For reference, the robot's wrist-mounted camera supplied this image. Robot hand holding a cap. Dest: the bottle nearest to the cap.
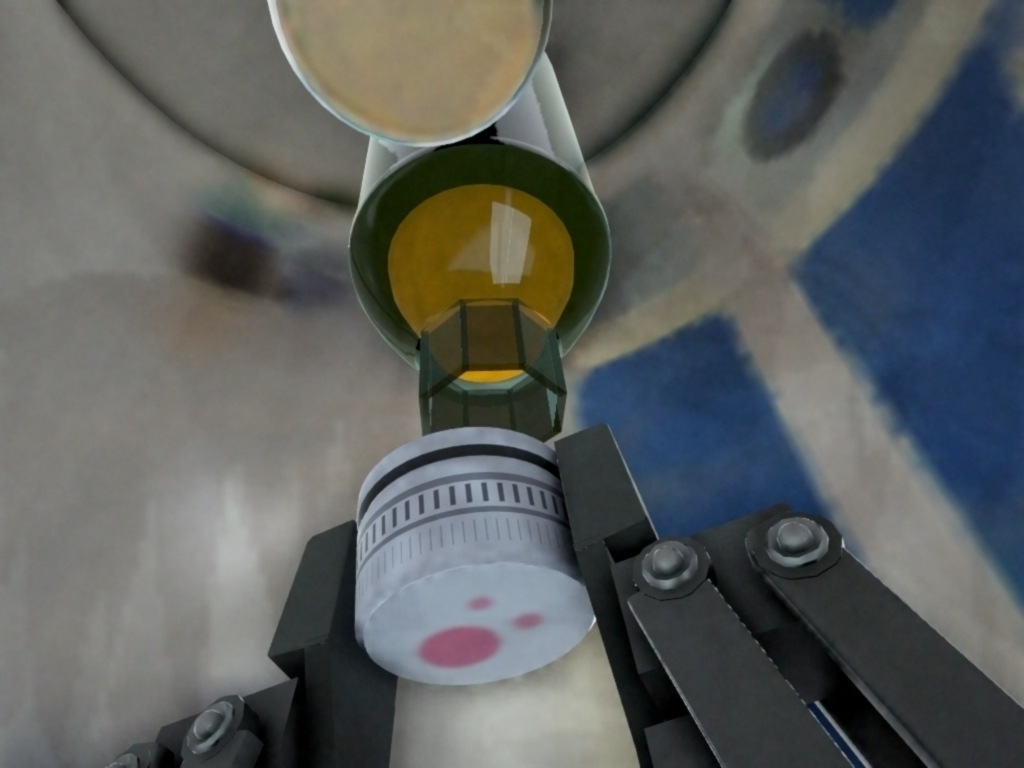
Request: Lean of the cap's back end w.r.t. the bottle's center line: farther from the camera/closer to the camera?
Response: closer

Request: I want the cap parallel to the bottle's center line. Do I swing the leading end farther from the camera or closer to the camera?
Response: closer

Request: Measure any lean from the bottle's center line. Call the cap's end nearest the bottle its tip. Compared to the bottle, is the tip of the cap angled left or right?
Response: Left.

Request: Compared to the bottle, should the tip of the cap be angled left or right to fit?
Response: Right.

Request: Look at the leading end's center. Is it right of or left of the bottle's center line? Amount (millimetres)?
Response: 4.3 mm left

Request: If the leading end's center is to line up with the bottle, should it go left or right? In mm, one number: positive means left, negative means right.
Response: -4.3

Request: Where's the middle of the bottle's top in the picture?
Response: (493, 415)

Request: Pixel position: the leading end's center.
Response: (467, 503)

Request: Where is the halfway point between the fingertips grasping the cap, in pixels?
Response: (474, 523)

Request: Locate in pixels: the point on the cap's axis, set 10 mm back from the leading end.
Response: (474, 566)

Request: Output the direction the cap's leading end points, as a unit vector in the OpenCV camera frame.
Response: [-0.14, -0.65, 0.75]

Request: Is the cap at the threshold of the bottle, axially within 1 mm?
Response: no

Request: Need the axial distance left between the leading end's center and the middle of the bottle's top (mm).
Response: 15.7

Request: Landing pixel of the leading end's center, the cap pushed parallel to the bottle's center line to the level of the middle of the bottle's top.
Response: (465, 416)
